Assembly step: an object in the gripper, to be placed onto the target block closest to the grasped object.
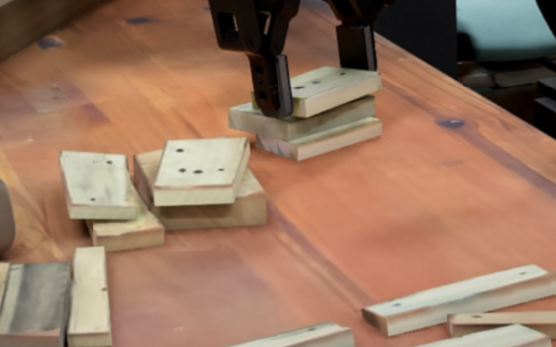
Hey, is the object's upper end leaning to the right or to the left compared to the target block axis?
Left
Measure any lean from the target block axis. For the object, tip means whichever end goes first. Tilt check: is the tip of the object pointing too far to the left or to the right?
right
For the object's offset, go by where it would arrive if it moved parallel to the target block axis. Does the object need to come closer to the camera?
No.
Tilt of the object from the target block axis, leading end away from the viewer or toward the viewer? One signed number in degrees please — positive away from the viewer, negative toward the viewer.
-2
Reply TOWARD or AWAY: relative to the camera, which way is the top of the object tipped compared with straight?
AWAY
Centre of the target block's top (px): (301,102)
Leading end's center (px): (317,99)
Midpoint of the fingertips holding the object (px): (319,98)
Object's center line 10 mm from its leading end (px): (315,83)
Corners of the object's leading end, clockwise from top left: (251,110), (326,82), (382,89), (306,118)
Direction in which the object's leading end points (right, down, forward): [0.13, 0.94, 0.31]
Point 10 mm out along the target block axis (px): (300,86)
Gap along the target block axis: 2.5 mm
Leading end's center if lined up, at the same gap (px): (301,98)
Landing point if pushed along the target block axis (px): (317,103)
